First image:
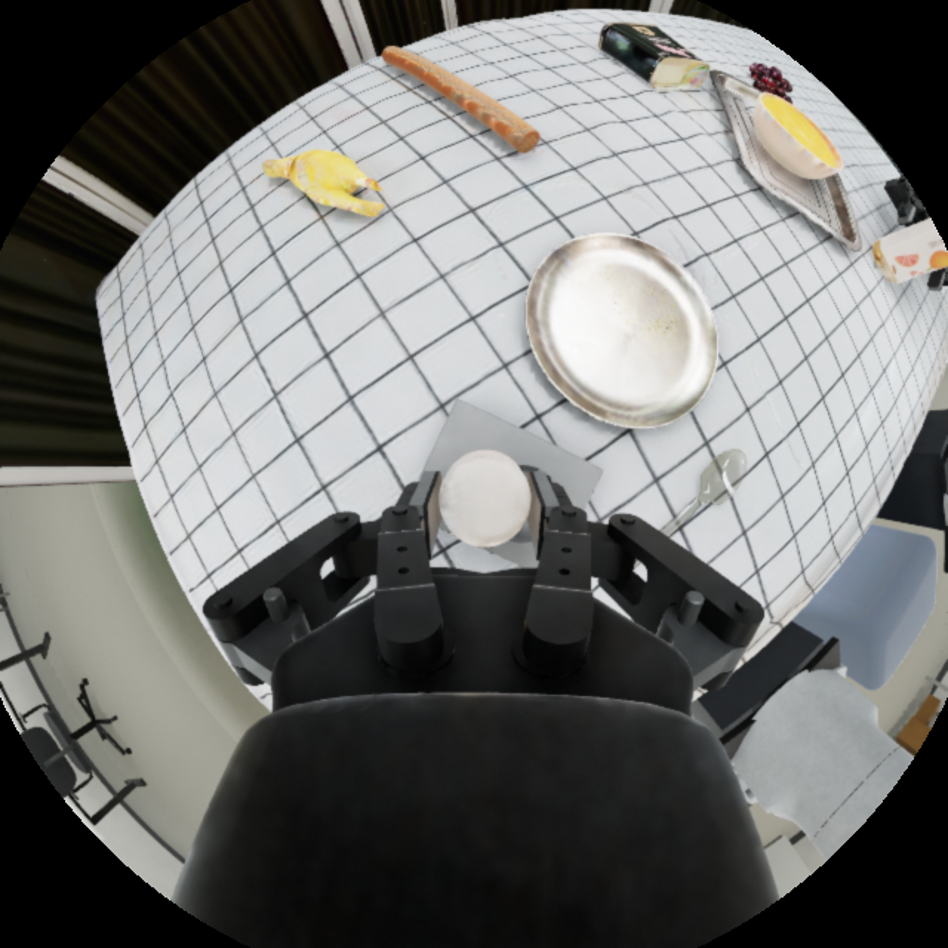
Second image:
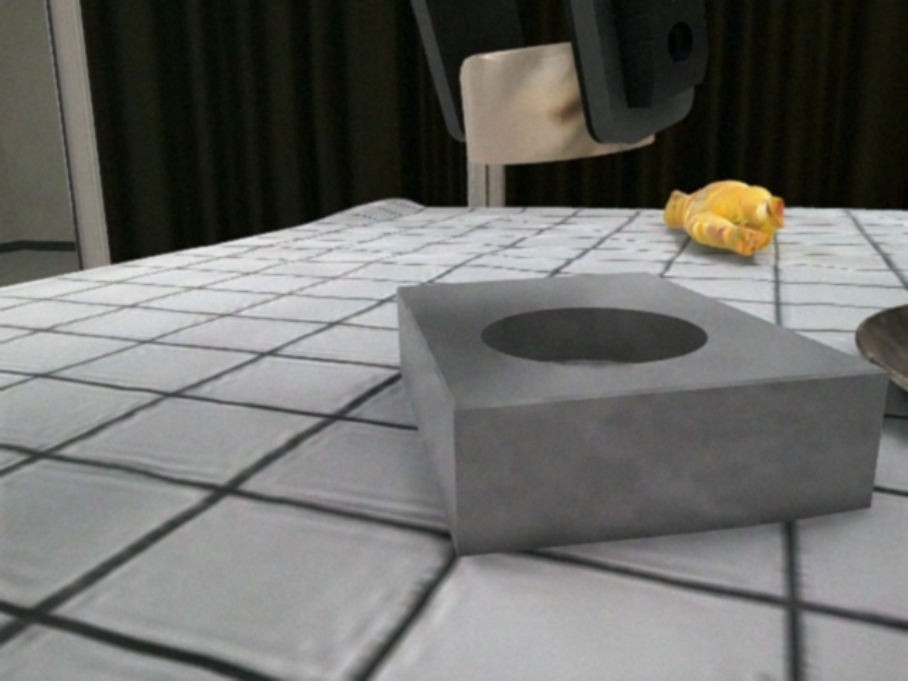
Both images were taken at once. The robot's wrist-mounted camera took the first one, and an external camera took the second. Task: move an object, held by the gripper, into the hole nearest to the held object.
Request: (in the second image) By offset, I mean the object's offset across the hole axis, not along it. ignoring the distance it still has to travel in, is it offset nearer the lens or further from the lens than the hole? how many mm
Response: further from the lens, 21.4 mm
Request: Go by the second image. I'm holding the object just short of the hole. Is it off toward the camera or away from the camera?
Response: It's off away from the camera.
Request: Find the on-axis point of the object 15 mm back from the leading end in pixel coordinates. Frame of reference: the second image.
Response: (554, 73)
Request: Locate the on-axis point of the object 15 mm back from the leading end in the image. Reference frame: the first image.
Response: (484, 500)
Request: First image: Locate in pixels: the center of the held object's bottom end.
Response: (484, 492)
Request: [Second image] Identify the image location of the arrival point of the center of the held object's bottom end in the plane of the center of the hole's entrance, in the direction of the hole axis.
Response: (557, 307)
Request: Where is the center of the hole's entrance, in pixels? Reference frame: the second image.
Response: (591, 332)
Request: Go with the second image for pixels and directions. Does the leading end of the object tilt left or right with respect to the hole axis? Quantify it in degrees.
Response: 4° right
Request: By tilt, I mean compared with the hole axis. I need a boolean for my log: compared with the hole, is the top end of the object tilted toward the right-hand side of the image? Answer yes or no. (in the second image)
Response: no
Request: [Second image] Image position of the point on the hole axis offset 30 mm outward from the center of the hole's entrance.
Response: (594, 173)
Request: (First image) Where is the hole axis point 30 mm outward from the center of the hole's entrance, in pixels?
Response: (528, 513)
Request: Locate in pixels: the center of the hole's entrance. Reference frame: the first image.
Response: (522, 504)
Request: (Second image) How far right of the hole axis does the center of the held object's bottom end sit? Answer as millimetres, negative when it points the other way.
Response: -6.9
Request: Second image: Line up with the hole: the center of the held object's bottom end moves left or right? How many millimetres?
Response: 6.9 mm right
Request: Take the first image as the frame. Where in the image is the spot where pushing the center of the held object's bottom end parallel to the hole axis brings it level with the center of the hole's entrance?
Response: (486, 486)
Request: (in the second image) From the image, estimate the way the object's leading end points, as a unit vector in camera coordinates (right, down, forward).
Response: [0.12, 0.93, 0.35]
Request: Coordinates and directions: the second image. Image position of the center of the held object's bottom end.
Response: (559, 148)
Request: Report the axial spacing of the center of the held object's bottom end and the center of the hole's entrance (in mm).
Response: 34.2
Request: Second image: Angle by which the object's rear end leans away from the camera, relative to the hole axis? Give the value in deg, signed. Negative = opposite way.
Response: -6
